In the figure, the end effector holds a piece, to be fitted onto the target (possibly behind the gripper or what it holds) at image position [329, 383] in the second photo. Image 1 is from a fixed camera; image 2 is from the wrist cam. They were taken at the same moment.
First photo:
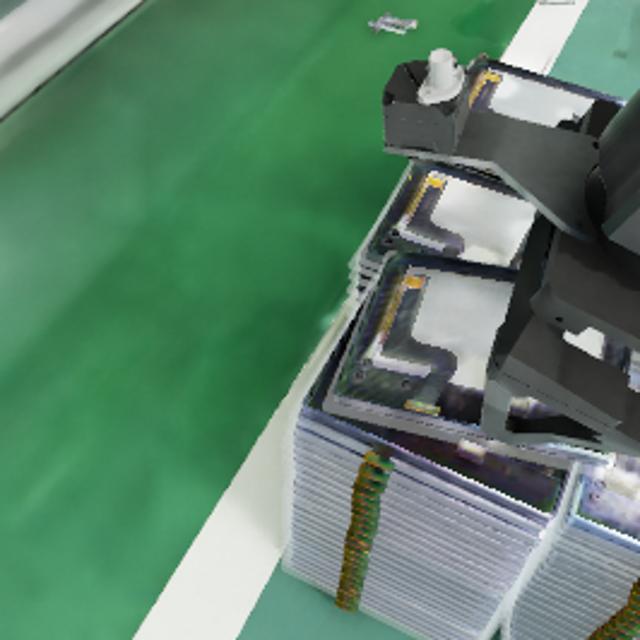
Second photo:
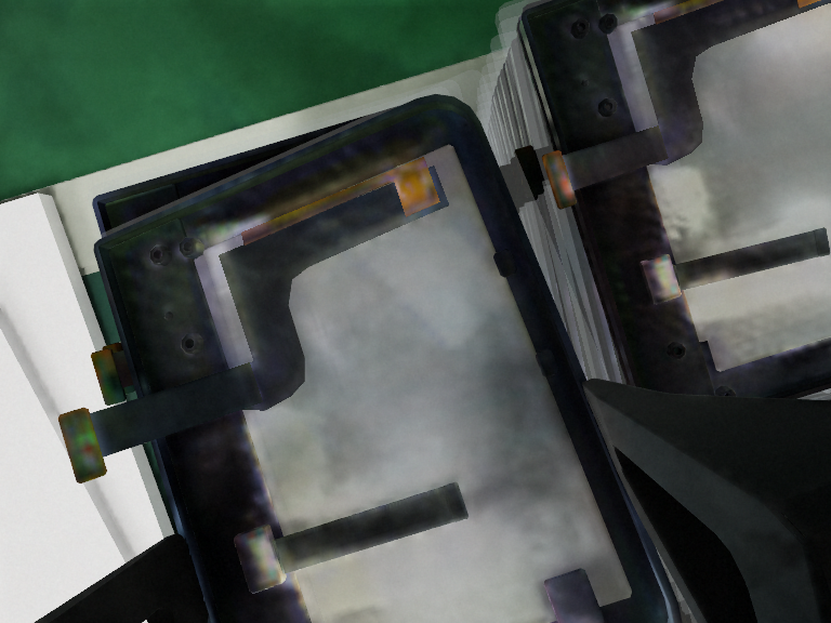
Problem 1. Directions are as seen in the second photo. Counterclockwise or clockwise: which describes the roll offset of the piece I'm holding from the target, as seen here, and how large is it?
Counterclockwise, 6.2°.
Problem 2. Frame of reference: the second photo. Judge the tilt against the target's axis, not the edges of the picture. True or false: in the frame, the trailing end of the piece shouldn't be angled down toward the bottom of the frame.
False
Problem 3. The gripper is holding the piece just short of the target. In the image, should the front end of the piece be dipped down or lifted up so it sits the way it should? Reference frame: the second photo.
up
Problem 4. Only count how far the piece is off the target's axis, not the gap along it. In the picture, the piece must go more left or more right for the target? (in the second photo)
More left
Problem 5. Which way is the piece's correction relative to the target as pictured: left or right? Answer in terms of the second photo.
Left
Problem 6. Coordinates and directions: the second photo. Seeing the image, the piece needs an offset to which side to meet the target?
The left
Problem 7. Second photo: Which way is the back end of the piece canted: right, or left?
It's canted left.
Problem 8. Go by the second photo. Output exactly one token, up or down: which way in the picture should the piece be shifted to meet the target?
up
